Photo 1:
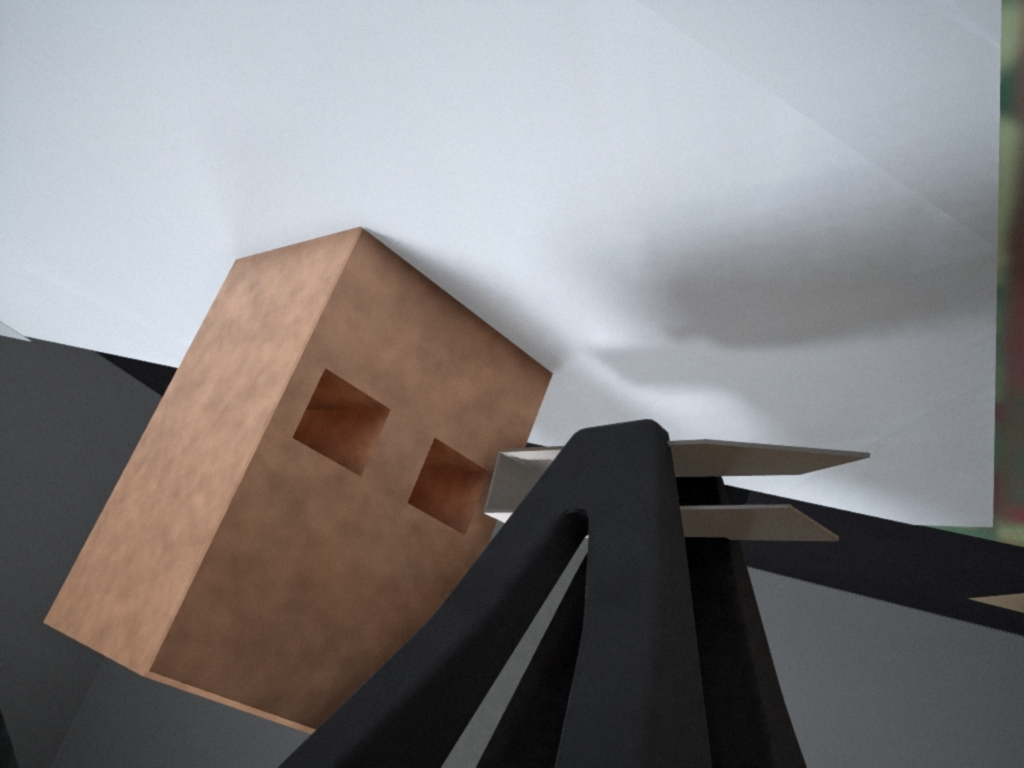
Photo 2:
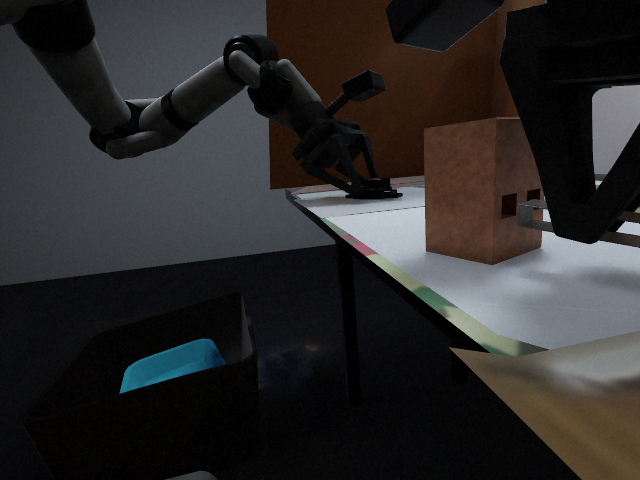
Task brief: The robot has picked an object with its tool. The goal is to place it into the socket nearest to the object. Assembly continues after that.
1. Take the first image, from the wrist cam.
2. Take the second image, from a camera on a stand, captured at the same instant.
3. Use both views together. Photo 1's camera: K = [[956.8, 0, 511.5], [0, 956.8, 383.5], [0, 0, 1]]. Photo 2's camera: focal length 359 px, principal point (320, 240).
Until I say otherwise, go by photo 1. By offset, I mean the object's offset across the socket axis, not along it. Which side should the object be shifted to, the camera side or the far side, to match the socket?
The camera side, 5 mm.
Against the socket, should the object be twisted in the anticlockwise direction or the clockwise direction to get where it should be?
clockwise
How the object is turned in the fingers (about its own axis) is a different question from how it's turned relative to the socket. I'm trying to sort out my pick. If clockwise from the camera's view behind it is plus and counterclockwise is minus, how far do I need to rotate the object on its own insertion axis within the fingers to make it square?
7°
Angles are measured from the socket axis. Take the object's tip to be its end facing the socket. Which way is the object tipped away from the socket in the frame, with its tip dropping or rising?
dropping
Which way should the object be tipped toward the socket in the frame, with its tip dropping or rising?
rising
